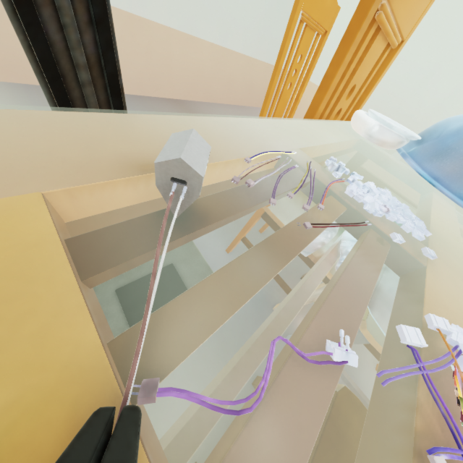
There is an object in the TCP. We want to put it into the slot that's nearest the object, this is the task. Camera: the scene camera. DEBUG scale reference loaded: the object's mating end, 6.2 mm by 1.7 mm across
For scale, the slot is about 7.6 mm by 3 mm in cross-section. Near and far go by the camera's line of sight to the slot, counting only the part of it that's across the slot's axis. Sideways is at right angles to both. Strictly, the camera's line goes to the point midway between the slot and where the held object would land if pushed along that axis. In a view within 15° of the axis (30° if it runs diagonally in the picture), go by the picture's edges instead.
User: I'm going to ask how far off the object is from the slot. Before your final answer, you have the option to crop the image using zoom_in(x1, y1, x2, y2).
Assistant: zoom_in(130, 150, 230, 250)
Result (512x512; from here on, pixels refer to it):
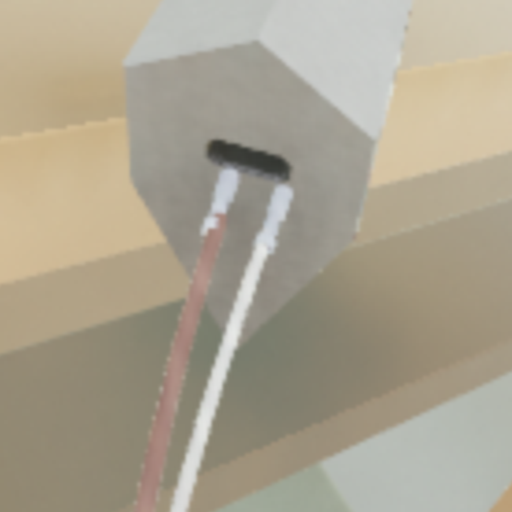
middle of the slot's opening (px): (248,161)
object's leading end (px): (258,179)
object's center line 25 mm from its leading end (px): (190,418)
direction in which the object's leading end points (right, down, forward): [0.04, -0.85, 0.52]
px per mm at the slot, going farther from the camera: 8.5
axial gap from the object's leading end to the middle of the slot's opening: 2.8 mm
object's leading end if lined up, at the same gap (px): (241,180)
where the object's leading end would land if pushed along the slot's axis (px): (265,161)
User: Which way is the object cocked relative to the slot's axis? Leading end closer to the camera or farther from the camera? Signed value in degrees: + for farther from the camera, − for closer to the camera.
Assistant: -5.6
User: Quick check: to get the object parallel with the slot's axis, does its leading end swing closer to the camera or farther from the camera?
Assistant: farther
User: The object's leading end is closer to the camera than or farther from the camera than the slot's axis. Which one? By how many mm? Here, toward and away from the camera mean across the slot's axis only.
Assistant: closer, 0.9 mm
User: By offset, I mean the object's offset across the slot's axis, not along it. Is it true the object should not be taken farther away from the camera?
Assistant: No
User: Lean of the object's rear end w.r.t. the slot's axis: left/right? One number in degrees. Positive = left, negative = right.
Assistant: -3.5
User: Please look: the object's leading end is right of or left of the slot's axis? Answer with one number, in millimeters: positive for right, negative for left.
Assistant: 1.3
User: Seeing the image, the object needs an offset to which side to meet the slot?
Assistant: The left
